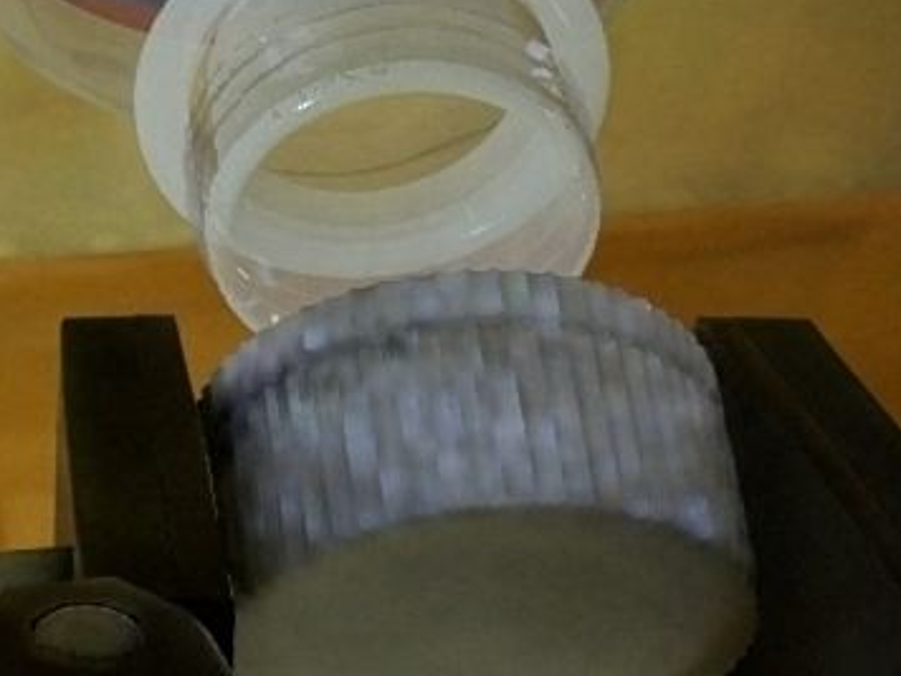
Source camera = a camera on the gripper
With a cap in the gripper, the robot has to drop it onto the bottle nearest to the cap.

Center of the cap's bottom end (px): (449, 414)
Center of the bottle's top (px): (403, 231)
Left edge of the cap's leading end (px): (192, 451)
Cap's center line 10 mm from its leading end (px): (474, 569)
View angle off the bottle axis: 41.6°
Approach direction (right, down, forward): [-0.01, -0.53, 0.85]
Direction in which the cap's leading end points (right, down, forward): [-0.01, -0.72, 0.70]
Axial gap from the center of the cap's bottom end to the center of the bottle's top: 1.67 cm
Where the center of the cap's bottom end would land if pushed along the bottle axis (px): (405, 226)
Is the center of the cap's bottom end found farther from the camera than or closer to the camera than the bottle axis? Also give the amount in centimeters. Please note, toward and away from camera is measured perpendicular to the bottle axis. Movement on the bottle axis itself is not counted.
0.03 cm closer
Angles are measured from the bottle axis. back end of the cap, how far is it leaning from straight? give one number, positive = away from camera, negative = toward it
+13.2°
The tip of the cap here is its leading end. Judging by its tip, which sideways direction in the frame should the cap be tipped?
Left
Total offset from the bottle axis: 0.04 cm
